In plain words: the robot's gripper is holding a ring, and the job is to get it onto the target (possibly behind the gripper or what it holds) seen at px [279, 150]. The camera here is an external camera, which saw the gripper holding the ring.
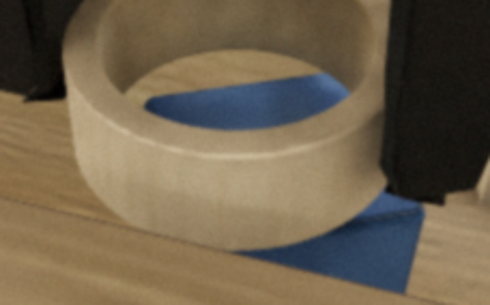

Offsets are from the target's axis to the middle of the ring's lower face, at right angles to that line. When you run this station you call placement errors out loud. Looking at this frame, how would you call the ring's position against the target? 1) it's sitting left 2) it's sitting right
1
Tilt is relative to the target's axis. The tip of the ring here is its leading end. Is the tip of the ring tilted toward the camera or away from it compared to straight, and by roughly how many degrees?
Away from the camera, 2°
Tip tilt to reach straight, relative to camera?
2° toward the camera.
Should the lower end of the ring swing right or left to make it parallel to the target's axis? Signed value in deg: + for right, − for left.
-4
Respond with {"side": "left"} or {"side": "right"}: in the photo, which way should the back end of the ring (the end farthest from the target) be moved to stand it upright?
{"side": "right"}
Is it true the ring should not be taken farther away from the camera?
No
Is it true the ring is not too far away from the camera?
Yes
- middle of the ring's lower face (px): (236, 131)
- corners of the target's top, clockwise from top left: (139, 94), (345, 65), (433, 213), (198, 253)
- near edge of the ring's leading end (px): (221, 252)
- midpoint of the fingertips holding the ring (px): (243, 82)
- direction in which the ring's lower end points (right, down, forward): [0.03, 0.72, 0.69]
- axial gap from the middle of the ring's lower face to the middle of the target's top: 3.3 mm
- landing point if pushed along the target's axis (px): (235, 151)
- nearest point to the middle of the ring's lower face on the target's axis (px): (281, 131)
